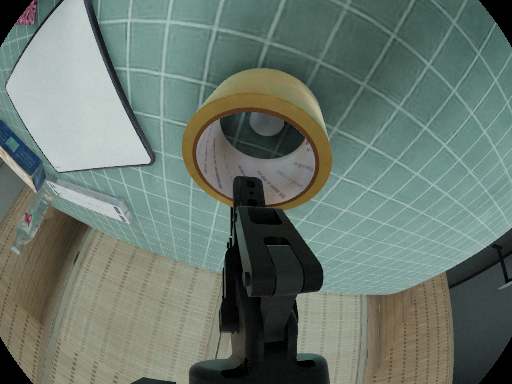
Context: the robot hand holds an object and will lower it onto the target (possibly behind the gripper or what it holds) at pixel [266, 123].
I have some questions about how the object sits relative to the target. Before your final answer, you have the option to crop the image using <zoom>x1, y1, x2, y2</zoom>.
<zoom>190, 40, 380, 230</zoom>
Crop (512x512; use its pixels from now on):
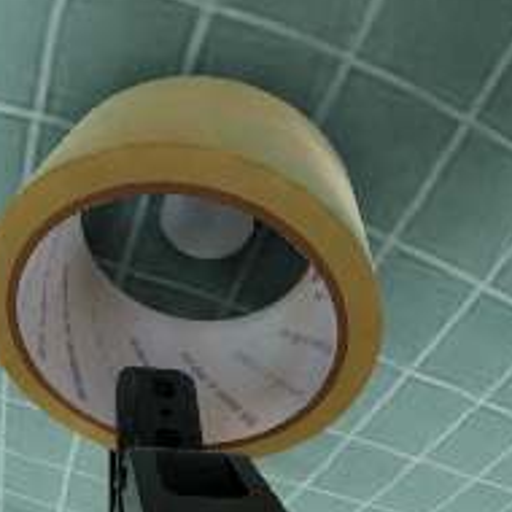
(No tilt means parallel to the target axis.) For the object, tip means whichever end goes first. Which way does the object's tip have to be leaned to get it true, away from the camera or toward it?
Toward
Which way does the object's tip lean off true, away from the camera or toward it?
Away
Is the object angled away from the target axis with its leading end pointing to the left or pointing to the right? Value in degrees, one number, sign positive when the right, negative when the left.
0
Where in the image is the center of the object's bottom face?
(197,226)
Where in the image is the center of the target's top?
(205,223)
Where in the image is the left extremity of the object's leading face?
(47,198)
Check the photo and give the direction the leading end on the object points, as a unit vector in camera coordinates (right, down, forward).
[0.14, -0.74, 0.66]
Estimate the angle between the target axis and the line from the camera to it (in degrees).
31
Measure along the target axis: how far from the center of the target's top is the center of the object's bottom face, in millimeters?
1.5 mm
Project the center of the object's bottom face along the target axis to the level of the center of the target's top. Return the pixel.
(198,224)
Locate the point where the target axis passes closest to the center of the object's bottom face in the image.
(204,226)
